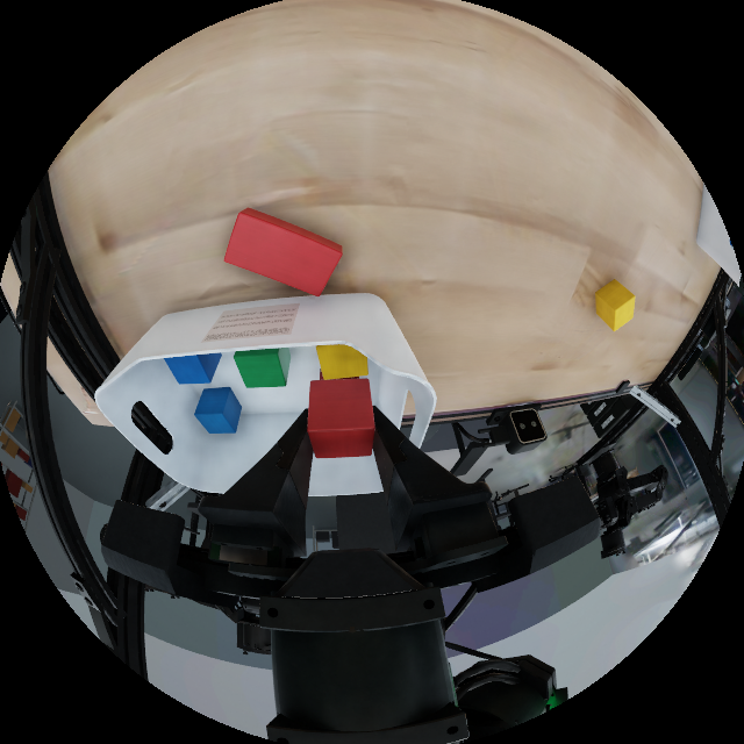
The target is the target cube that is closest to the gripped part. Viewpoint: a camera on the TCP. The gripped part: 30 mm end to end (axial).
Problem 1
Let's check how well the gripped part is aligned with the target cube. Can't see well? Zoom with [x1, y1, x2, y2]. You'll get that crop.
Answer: [280, 330, 440, 490]
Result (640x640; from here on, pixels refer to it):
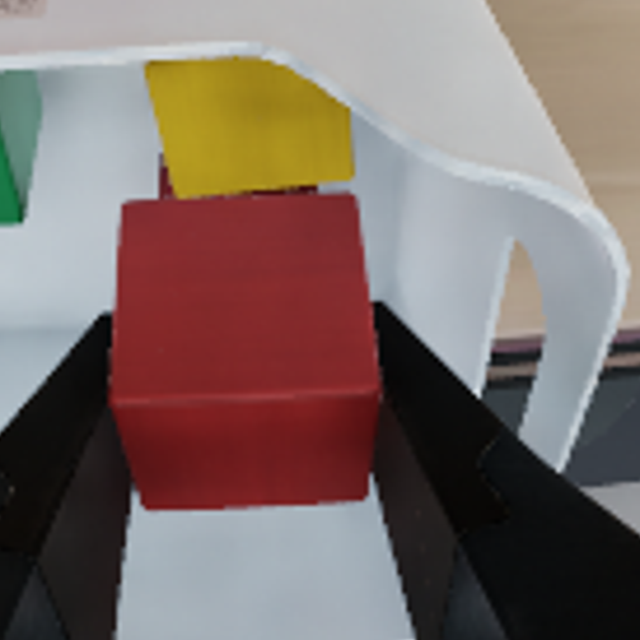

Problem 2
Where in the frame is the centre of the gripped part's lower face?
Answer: (242, 264)

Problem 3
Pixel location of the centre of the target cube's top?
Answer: (254, 127)

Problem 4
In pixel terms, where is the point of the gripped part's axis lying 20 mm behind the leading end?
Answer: (247, 389)

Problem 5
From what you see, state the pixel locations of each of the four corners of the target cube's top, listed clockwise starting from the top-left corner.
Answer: (139, 63), (346, 40), (357, 183), (174, 202)

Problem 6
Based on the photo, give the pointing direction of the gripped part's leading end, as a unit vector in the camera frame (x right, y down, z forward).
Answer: [-0.10, -0.73, 0.67]

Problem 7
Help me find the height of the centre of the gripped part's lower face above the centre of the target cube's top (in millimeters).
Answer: 27 mm

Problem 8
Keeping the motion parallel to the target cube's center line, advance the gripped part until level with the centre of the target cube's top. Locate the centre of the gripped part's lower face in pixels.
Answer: (238, 127)

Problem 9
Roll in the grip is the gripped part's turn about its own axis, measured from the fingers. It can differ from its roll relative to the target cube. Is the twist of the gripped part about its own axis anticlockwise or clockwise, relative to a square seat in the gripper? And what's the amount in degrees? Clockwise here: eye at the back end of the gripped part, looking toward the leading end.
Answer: clockwise, 1 degree

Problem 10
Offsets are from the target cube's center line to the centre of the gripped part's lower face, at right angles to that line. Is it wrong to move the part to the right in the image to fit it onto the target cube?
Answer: No

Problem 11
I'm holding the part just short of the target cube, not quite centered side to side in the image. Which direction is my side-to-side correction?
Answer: Rightward.

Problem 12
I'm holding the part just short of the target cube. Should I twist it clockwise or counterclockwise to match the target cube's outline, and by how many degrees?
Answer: Counterclockwise, 5 degrees.

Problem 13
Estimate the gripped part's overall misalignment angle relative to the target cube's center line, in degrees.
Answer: 2 degrees
